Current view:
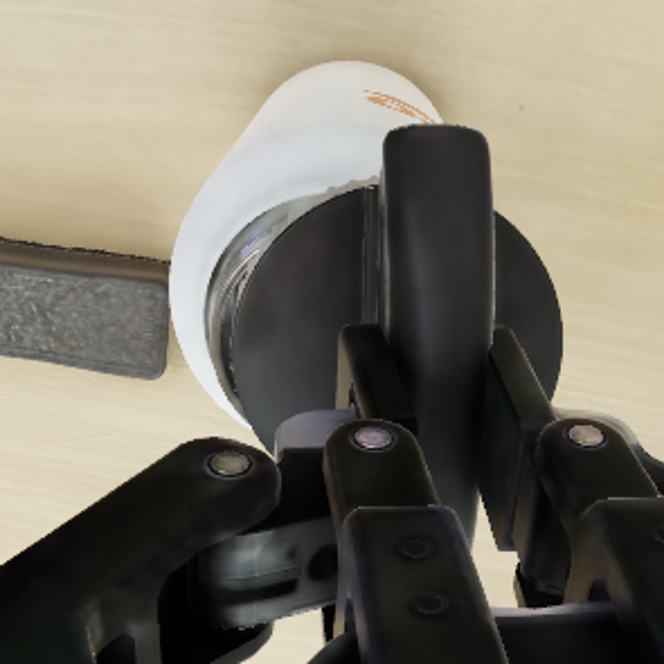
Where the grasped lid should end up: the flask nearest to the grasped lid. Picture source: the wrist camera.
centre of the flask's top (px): (335, 346)
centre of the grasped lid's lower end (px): (389, 330)
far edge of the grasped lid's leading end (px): (388, 476)
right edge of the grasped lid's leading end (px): (539, 326)
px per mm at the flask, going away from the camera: 4.1
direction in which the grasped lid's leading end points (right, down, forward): [0.03, -0.19, 0.98]
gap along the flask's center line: 6 mm
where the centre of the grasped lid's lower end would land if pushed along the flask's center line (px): (388, 321)

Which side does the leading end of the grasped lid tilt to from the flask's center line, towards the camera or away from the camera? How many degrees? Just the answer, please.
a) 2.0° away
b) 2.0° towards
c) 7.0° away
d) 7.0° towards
c

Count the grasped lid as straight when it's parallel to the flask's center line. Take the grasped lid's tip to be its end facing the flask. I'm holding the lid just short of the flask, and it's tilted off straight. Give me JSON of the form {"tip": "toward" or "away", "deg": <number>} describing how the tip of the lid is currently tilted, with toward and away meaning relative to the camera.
{"tip": "away", "deg": 7.0}

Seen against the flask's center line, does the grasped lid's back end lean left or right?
right

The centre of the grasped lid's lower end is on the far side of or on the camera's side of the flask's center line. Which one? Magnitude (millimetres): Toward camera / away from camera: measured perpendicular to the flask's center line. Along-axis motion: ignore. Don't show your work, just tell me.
camera's side, 6 mm

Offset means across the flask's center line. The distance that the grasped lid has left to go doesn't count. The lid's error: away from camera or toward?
Toward the camera.
